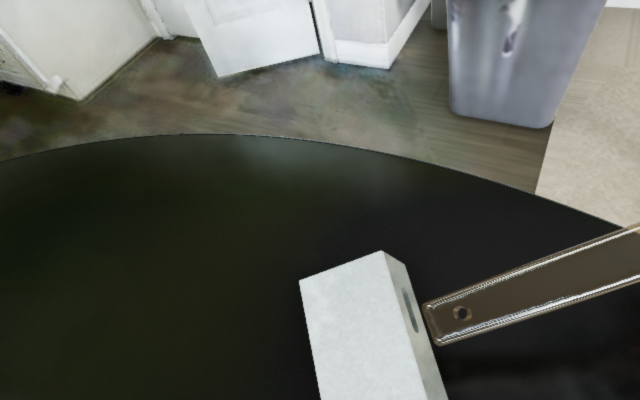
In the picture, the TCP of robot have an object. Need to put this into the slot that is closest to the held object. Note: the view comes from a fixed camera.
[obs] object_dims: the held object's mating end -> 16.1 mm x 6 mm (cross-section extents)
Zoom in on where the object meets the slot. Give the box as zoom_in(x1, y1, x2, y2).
zoom_in(360, 200, 560, 400)
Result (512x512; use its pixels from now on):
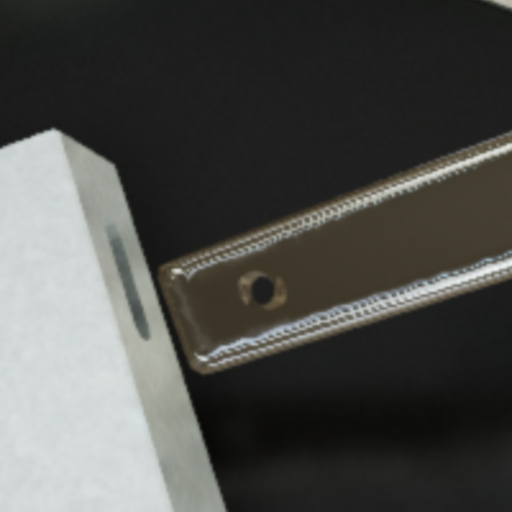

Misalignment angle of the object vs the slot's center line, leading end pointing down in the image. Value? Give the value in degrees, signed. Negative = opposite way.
4

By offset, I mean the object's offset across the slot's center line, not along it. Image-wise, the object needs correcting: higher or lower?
Higher

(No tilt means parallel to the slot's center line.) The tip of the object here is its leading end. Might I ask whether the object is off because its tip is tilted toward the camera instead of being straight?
No

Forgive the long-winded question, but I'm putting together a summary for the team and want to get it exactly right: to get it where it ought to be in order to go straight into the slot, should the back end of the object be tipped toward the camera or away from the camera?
Away

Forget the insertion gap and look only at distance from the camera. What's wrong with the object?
Too far from the camera.

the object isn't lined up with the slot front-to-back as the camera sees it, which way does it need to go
forward, toward the camera
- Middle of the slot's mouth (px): (126, 277)
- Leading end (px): (175, 321)
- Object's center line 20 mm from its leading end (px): (307, 273)
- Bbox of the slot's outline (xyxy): [104, 217, 149, 341]
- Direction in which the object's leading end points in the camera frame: [-0.78, 0.46, 0.43]
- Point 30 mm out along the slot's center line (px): (347, 210)
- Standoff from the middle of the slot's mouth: 1.9 mm
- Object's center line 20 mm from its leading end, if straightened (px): (314, 281)
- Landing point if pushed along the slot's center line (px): (162, 324)
